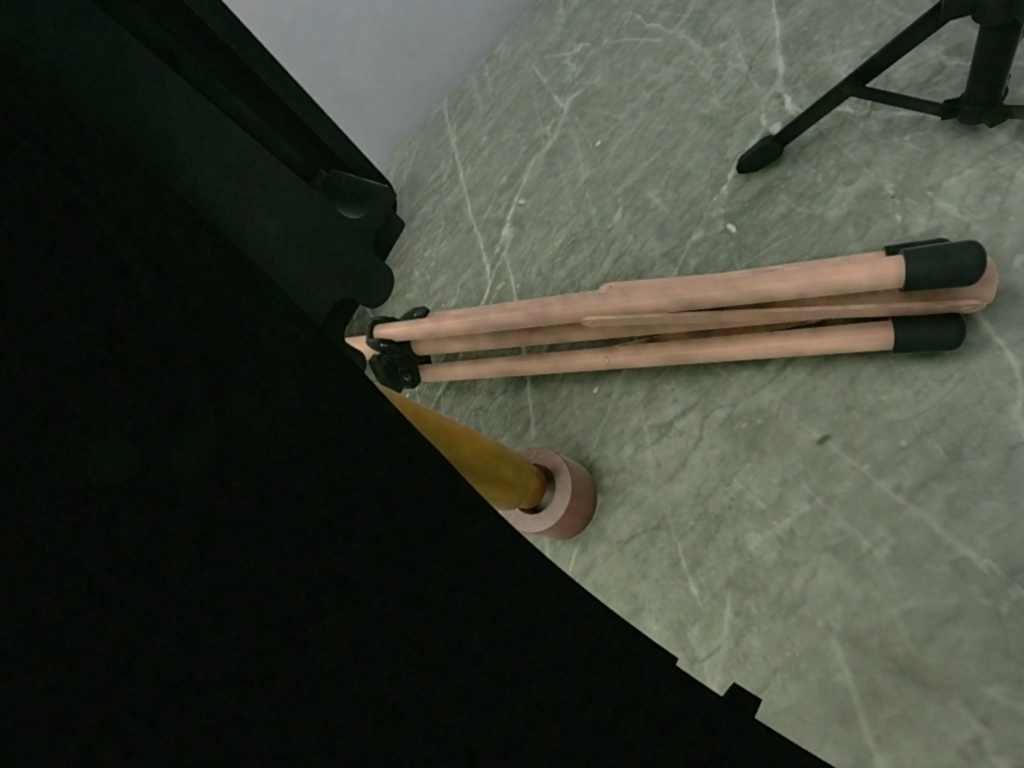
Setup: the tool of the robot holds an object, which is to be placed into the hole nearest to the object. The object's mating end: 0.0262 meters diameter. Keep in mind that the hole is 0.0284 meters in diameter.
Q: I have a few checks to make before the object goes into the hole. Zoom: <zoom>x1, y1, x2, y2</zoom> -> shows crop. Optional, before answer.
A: <zoom>420, 410, 580, 570</zoom>
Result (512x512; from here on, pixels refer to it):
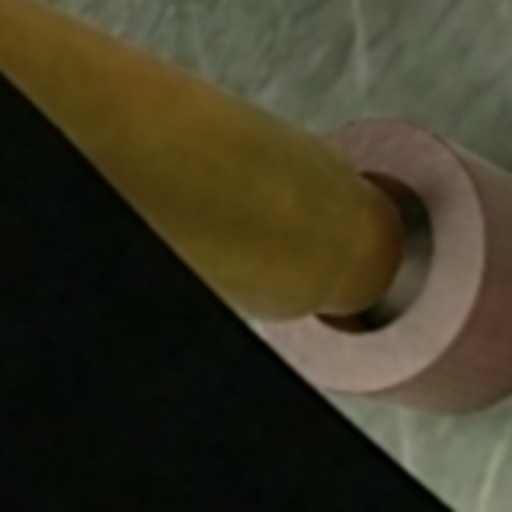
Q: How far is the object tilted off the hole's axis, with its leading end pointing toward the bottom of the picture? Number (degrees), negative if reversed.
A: -1
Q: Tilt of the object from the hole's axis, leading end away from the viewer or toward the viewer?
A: away
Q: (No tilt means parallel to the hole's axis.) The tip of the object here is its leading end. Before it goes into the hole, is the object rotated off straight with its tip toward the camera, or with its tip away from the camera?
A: It's rotated with its tip away from the camera.
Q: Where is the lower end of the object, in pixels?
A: [346, 246]
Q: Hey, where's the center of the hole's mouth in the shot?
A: [362, 251]
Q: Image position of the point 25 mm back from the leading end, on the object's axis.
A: [271, 220]
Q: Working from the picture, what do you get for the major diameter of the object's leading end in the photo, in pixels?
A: 137
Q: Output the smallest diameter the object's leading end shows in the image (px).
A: 116
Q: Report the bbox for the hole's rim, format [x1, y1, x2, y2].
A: [294, 170, 434, 334]
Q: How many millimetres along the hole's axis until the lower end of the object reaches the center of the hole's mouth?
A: 2.5 mm
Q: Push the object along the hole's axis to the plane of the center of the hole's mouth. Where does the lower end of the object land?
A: [353, 249]
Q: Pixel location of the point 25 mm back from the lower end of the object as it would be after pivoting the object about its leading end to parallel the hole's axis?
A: [265, 216]
